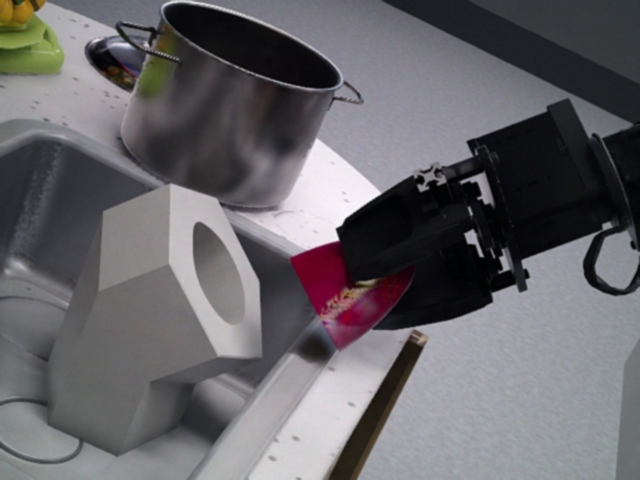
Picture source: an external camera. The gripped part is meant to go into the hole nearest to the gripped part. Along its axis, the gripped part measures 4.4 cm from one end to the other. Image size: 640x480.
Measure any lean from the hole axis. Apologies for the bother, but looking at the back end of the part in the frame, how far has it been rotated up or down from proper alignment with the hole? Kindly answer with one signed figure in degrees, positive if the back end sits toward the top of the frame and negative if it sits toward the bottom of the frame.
+8°
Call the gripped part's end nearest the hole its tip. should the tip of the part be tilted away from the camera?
yes
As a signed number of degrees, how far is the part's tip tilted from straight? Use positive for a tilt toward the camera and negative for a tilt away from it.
+17°
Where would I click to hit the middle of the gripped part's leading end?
[314, 305]
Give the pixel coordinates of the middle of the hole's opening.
[218, 273]
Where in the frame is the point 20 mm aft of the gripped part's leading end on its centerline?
[358, 281]
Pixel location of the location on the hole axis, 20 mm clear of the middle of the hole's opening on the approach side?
[261, 256]
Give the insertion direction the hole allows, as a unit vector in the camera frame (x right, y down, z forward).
[-0.89, 0.34, 0.31]
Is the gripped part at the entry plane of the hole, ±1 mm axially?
No
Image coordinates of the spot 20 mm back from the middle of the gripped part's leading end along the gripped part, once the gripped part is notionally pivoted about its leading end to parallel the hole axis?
[359, 288]
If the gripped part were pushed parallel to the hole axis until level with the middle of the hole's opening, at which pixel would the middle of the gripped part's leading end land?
[239, 333]
